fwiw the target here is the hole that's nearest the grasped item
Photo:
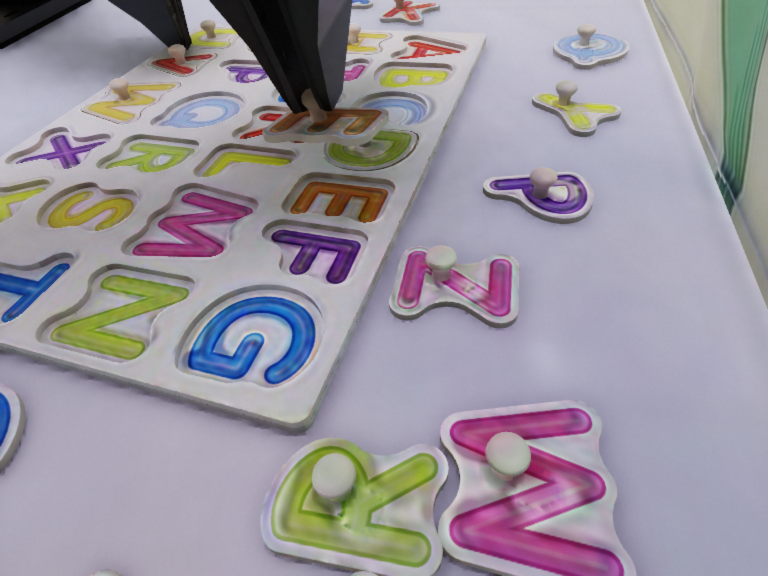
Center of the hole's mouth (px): (338, 195)
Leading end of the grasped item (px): (327, 129)
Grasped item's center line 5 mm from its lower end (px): (324, 116)
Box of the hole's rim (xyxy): [282, 172, 395, 222]
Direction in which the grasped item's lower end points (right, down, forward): [0.11, 0.78, 0.62]
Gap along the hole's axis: 31.4 mm
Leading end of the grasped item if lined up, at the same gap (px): (327, 128)
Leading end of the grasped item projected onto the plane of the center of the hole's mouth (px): (338, 195)

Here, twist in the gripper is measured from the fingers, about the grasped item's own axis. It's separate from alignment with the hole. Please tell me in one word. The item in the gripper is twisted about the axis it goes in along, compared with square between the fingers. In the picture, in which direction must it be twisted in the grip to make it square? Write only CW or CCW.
CW

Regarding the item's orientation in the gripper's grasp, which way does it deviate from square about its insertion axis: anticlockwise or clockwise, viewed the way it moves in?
Anticlockwise

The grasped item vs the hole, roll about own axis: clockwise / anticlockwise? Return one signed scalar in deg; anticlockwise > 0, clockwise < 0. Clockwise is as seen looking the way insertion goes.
-4

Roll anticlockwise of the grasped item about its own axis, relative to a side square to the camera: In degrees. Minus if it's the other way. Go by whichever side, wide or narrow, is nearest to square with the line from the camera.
-29

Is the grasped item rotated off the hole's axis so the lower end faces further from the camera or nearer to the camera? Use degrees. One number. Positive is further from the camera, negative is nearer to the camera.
-8

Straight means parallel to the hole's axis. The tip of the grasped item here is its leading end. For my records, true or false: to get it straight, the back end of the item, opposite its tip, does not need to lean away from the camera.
True
